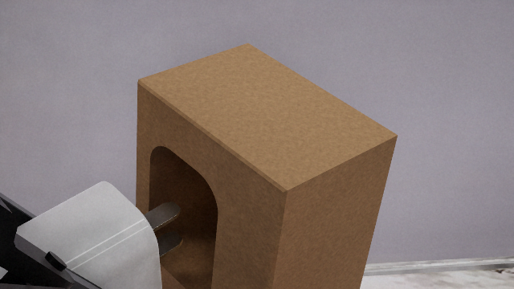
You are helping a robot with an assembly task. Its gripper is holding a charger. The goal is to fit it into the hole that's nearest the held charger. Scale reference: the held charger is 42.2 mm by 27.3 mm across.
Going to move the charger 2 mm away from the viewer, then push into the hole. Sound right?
No. Tilt the charger's tail end 5° toward the top of the picture and 6° toward the viewer, pivoting on its leading end. Roll it 2° anticlockwise, as seen from its tail end. Then make that move, and slide it straight in.
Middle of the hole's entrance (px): (180, 224)
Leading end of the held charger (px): (178, 221)
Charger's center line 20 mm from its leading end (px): (121, 256)
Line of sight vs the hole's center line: 61°
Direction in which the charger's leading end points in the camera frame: [0.74, -0.43, 0.51]
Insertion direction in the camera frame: [0.74, -0.32, 0.59]
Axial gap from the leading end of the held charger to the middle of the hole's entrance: 1 mm
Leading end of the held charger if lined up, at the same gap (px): (177, 225)
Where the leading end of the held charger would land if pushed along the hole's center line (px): (181, 219)
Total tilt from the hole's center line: 8°
